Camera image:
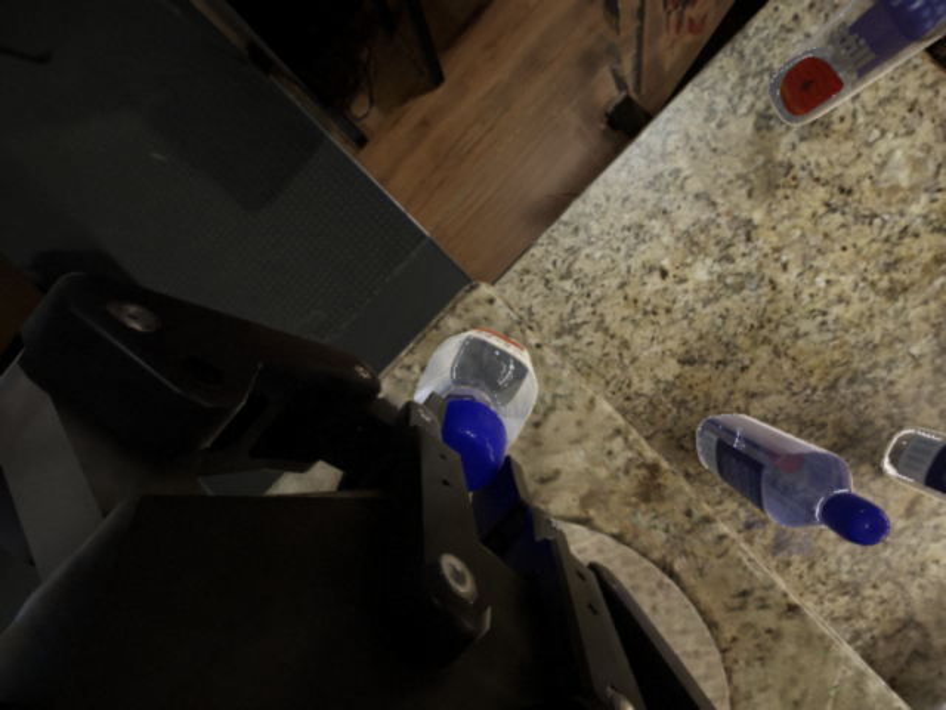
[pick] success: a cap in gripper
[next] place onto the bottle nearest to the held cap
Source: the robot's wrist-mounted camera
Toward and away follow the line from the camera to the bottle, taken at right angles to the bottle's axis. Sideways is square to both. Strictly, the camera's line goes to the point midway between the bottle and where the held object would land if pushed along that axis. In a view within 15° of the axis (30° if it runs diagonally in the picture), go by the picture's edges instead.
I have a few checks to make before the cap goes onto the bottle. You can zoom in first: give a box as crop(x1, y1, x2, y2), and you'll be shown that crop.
crop(360, 350, 510, 500)
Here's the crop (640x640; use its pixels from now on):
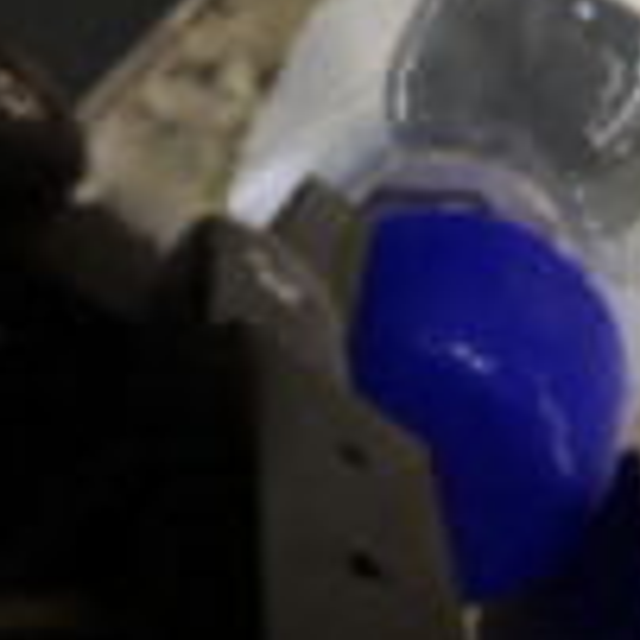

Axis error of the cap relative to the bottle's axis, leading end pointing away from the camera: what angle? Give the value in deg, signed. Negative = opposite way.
-16

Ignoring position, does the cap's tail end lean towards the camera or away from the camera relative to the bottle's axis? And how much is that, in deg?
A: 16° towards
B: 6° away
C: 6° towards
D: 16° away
D

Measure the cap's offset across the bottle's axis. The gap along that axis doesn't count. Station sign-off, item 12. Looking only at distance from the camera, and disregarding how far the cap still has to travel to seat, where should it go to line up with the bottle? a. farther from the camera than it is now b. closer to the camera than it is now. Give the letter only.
a
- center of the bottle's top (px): (426, 309)
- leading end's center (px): (462, 349)
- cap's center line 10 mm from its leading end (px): (436, 411)
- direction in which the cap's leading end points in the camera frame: [0.21, -0.35, 0.91]
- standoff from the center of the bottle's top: 13.1 mm
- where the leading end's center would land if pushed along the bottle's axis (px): (479, 309)
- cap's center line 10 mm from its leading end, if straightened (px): (447, 385)
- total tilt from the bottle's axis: 16°
